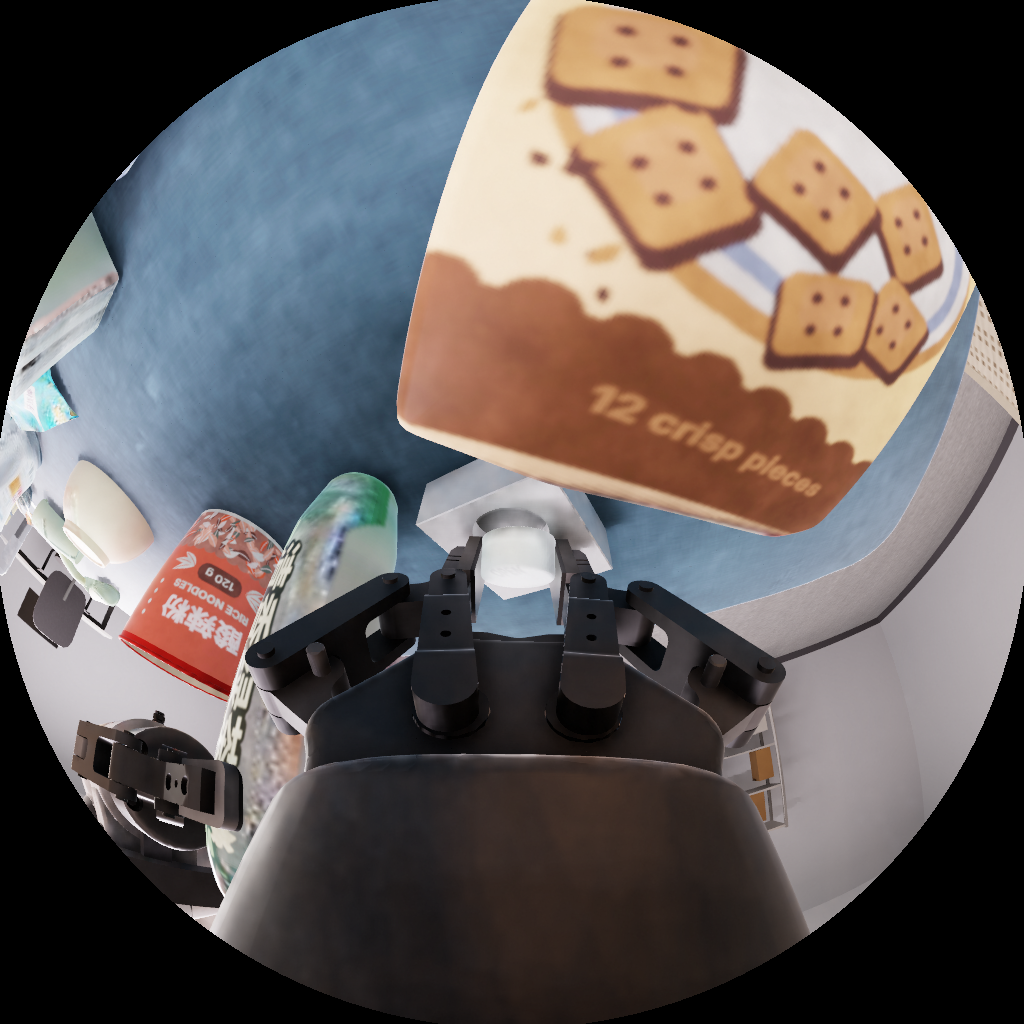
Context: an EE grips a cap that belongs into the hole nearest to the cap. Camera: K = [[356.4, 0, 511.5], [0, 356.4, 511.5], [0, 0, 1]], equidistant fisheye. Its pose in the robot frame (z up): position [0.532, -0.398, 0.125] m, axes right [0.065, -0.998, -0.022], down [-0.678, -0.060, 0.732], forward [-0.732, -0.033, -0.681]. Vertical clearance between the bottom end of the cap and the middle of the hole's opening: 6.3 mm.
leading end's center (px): [518, 541]
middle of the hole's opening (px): [510, 534]
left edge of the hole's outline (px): [472, 533]
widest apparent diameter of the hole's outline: 77 px
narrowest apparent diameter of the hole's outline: 49 px
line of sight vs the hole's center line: 51 degrees
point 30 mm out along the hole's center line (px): [508, 594]
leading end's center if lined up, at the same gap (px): [510, 545]
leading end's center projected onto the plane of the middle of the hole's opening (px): [518, 529]
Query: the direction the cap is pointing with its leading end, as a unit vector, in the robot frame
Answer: [0.27, 0.01, -0.96]
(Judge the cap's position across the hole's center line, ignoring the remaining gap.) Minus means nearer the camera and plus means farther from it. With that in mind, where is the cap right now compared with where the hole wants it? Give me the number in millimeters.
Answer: -3.0 mm
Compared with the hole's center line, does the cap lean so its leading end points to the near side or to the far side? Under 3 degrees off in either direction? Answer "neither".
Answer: near side
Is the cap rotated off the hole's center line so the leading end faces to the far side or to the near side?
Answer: near side
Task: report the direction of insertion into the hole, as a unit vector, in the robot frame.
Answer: [0.00, 0.00, -1.00]
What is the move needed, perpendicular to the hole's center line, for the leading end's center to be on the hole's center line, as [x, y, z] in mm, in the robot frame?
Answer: [-3.2, 3.3, 0.0]
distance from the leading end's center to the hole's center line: 4.6 mm
